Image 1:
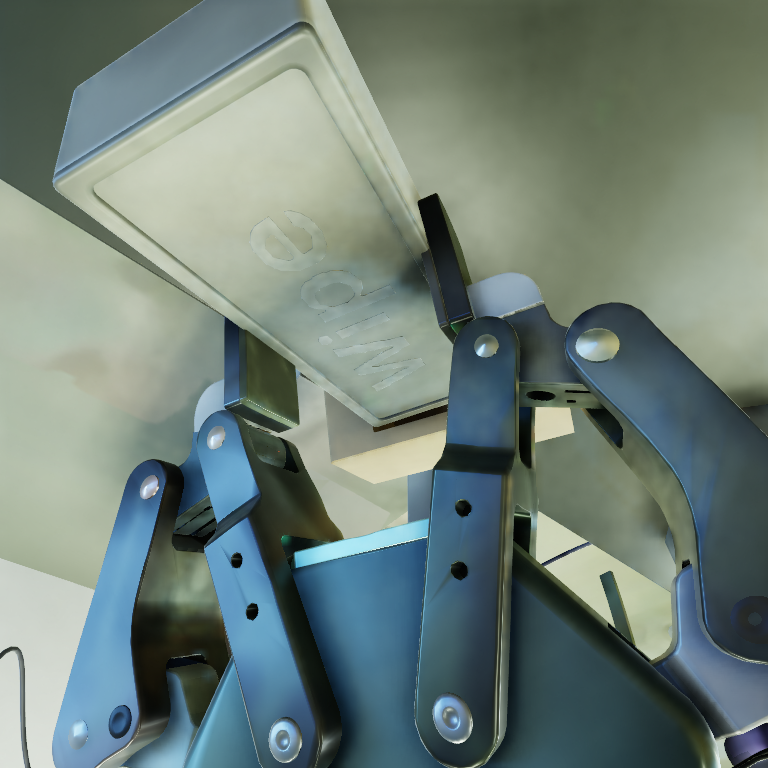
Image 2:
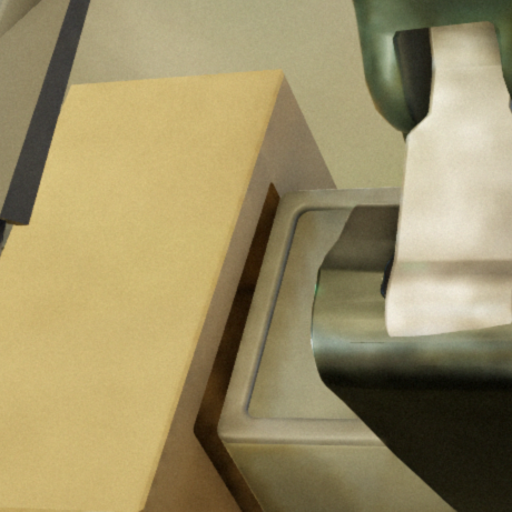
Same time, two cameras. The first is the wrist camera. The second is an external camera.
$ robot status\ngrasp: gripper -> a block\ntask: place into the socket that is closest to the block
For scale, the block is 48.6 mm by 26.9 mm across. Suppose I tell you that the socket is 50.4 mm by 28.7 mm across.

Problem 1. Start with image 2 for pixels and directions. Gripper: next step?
It's lined up and straight, so push it straight in.
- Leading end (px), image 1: [428, 376]
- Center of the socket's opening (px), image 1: [429, 379]
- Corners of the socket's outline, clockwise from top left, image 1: [364, 366], [486, 325], [506, 394], [373, 432]
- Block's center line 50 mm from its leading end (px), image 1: [371, 307]
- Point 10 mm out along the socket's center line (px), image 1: [421, 368]
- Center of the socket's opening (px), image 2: [263, 353]
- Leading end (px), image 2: [274, 355]
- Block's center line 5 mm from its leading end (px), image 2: [303, 355]
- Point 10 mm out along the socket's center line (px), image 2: [320, 353]
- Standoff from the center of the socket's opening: 2 mm
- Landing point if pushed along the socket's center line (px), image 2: [264, 356]
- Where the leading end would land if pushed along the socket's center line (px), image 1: [429, 378]
